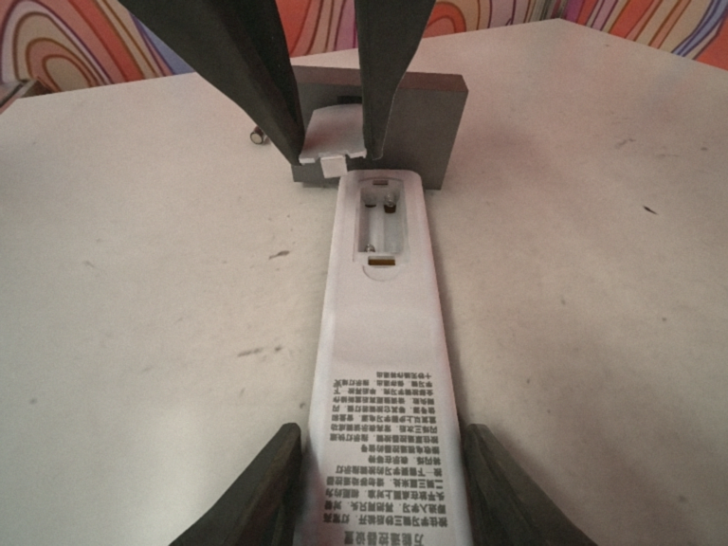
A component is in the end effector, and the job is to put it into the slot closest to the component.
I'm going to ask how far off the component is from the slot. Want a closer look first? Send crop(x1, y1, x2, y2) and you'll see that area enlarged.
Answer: crop(220, 50, 400, 230)
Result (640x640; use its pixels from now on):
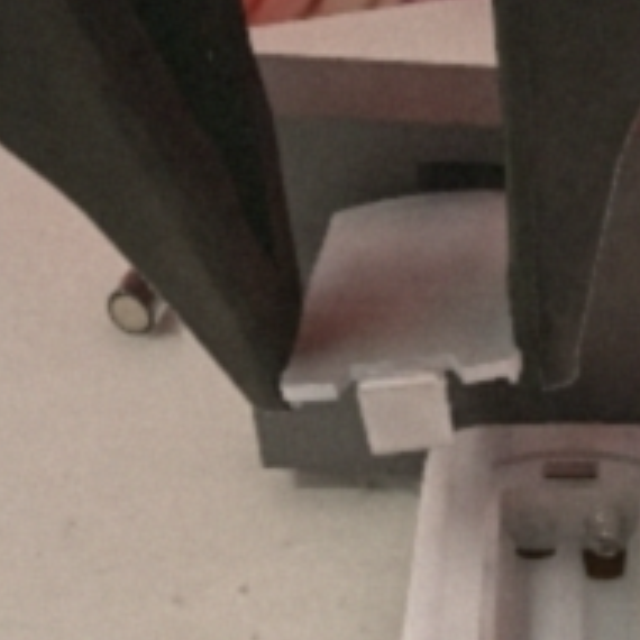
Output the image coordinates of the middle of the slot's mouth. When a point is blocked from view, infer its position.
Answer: (513, 186)
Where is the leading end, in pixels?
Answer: (421, 203)
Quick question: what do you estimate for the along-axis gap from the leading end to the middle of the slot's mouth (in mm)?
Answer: 1 mm
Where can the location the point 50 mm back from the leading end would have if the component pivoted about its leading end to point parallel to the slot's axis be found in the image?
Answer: (377, 393)
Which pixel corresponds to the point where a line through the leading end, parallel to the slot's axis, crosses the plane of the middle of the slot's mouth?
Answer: (422, 200)
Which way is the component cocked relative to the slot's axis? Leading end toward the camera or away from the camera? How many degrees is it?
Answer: Away, 7.8°
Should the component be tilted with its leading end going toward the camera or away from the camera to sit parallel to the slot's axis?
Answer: Toward
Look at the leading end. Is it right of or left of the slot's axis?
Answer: Left
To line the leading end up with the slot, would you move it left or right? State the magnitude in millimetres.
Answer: Right, 13 mm
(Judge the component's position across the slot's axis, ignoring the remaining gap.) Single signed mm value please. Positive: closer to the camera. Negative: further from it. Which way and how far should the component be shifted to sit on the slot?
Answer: 5
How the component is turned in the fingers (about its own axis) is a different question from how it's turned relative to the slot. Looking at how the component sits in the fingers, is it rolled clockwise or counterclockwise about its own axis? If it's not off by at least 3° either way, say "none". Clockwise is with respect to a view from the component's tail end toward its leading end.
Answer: none
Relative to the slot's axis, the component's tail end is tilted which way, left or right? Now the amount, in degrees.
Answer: Right, 2.7°
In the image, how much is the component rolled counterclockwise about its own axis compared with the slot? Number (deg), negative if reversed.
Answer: 8.3
